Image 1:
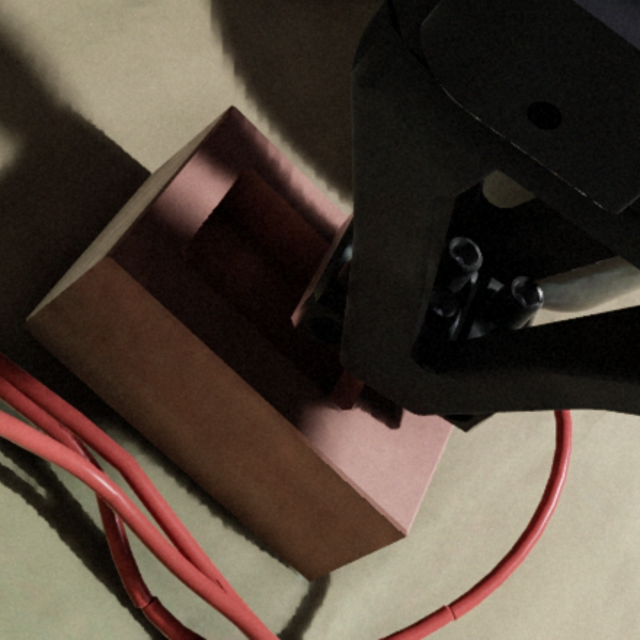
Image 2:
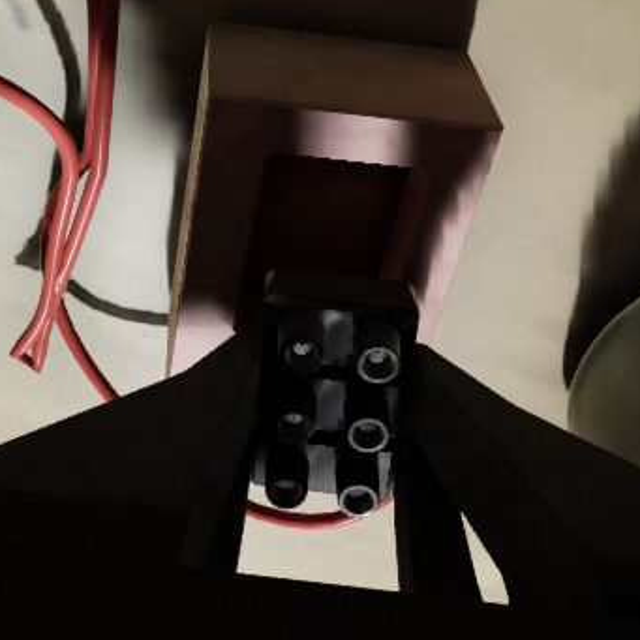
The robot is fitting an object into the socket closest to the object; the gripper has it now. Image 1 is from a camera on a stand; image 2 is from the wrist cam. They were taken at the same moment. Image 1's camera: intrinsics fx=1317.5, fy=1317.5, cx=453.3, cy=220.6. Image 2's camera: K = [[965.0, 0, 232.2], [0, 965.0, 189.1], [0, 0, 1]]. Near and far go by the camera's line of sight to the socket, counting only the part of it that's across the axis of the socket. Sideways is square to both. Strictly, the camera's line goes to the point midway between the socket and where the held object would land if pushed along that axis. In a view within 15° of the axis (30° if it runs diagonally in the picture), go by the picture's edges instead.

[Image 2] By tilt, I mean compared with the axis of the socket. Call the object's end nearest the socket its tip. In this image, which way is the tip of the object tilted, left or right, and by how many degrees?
Right, 3 degrees
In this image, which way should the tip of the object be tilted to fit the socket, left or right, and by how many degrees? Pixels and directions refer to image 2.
Left, 3 degrees
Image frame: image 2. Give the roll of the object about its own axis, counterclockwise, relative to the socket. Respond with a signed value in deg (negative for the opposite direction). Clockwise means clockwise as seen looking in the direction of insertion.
4
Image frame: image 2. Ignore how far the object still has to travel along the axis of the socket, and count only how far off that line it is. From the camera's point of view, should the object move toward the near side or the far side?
Toward the near side.
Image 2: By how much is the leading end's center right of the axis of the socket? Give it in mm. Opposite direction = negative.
-1.9
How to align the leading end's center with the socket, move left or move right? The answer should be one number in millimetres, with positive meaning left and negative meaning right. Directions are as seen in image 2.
-1.9
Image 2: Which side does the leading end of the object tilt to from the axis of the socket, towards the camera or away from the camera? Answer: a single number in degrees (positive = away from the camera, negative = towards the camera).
14
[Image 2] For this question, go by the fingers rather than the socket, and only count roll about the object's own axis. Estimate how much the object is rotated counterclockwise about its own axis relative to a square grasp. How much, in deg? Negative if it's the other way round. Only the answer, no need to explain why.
0
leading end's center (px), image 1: (402, 330)
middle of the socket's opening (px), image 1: (296, 287)
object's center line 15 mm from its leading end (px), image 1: (449, 282)
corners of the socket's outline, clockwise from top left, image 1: (247, 164), (400, 314), (348, 415), (177, 255)
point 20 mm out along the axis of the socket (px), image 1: (384, 226)
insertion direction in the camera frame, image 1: [-0.68, 0.44, 0.59]
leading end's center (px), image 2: (329, 366)
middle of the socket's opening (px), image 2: (326, 257)
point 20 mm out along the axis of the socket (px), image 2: (341, 355)
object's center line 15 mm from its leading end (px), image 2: (330, 424)
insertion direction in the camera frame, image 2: [-0.02, -0.56, 0.83]
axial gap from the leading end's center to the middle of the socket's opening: 5.8 mm
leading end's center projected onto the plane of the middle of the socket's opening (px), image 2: (325, 339)
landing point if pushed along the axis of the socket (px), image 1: (377, 345)
